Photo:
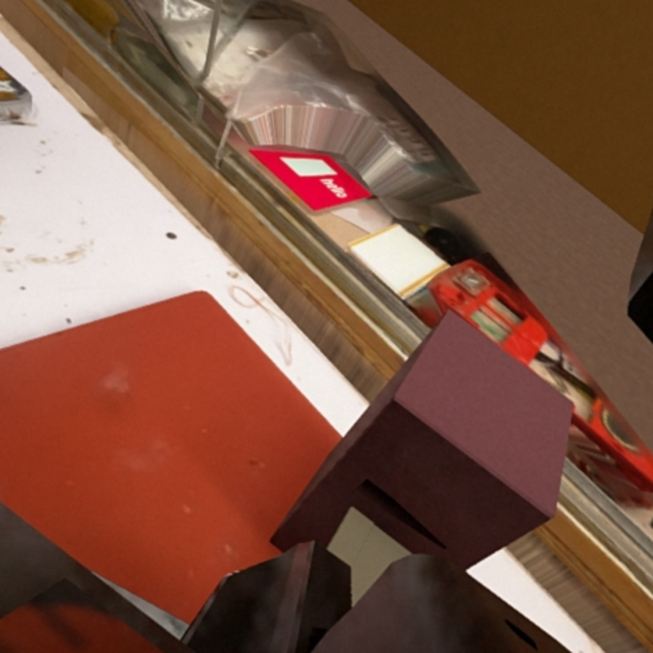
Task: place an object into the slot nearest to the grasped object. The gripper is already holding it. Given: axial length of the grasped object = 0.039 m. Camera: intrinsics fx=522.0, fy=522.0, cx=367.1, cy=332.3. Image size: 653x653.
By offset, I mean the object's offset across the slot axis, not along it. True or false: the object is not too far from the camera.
False

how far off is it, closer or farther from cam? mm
farther, 6.8 mm

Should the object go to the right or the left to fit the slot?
It should go to the right.
